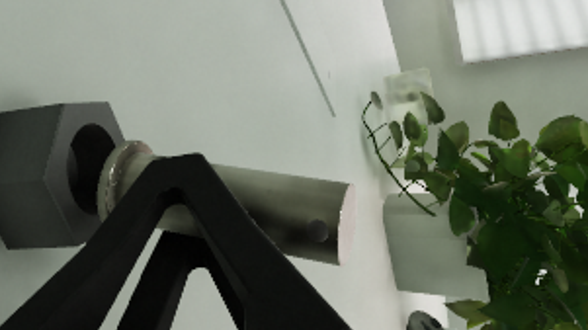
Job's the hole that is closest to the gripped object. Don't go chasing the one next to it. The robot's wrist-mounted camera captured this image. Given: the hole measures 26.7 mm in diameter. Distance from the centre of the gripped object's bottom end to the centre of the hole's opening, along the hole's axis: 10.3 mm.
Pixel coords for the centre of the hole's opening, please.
[95, 169]

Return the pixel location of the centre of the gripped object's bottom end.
[124, 185]

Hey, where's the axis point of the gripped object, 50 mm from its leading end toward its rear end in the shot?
[293, 215]

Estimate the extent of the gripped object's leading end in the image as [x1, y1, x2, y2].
[95, 139, 149, 232]

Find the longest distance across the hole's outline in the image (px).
92 px

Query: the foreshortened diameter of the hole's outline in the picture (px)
53 px

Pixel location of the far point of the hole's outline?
[119, 167]

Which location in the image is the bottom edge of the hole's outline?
[97, 215]

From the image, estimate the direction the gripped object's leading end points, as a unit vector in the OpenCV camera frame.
[-0.91, -0.07, 0.41]

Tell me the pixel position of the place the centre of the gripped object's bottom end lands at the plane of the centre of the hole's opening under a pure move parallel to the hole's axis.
[93, 188]

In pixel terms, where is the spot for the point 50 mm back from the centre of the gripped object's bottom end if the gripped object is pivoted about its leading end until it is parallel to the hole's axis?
[295, 171]

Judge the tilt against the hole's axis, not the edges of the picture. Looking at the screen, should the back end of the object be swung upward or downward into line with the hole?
upward

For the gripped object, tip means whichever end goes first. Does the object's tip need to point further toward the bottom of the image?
Yes

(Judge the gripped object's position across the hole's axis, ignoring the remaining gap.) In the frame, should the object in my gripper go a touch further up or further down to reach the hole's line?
up

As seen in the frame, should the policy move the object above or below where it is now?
Above
